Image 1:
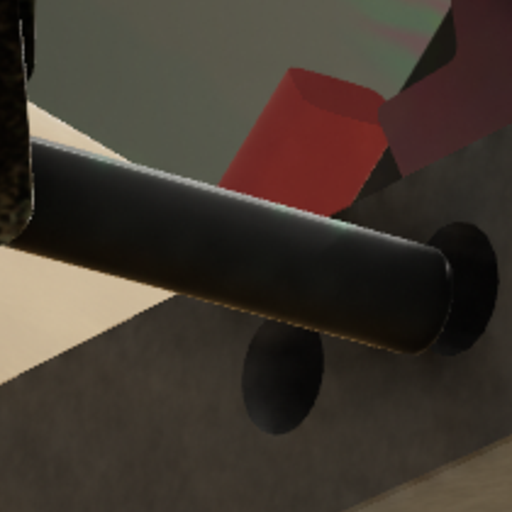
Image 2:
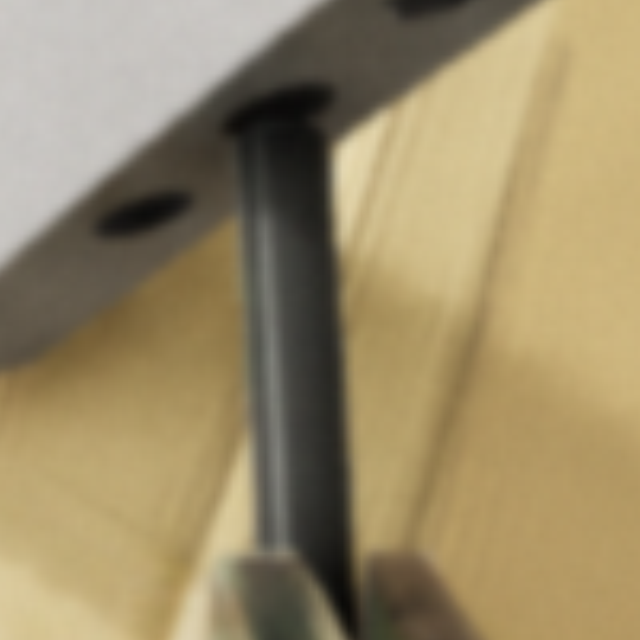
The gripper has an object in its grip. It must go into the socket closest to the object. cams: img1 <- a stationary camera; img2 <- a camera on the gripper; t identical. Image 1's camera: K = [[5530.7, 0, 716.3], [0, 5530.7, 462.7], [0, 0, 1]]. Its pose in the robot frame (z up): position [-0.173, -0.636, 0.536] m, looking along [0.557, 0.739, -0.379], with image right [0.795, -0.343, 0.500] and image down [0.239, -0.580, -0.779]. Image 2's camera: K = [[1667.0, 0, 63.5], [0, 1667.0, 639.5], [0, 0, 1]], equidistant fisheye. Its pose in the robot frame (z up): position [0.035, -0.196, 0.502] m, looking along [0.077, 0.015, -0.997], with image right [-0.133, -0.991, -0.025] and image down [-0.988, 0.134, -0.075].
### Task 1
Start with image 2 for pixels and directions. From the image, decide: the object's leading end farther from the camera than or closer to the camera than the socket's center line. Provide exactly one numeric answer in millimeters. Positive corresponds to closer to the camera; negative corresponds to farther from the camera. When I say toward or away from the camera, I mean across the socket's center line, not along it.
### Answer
-2.1
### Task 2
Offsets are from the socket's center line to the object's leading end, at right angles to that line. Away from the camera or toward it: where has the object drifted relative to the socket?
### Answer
Away from it
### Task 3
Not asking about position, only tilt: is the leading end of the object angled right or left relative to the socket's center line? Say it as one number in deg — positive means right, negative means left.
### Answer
16
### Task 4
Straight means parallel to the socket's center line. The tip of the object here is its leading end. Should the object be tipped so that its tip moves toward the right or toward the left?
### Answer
Its tip should move toward the left.
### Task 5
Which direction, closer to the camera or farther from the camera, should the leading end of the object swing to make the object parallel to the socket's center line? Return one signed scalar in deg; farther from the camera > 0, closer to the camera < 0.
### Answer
1
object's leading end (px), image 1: (435, 305)
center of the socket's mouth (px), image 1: (453, 288)
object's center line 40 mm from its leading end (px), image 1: (56, 201)
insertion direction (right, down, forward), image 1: [0.72, 0.13, 0.68]
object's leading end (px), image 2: (281, 128)
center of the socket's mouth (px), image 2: (278, 112)
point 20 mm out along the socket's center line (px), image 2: (343, 280)
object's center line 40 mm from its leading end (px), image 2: (304, 494)
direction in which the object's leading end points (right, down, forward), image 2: [-0.04, -1.00, 0.00]
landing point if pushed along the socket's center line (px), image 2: (277, 119)
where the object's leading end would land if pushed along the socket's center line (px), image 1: (443, 307)
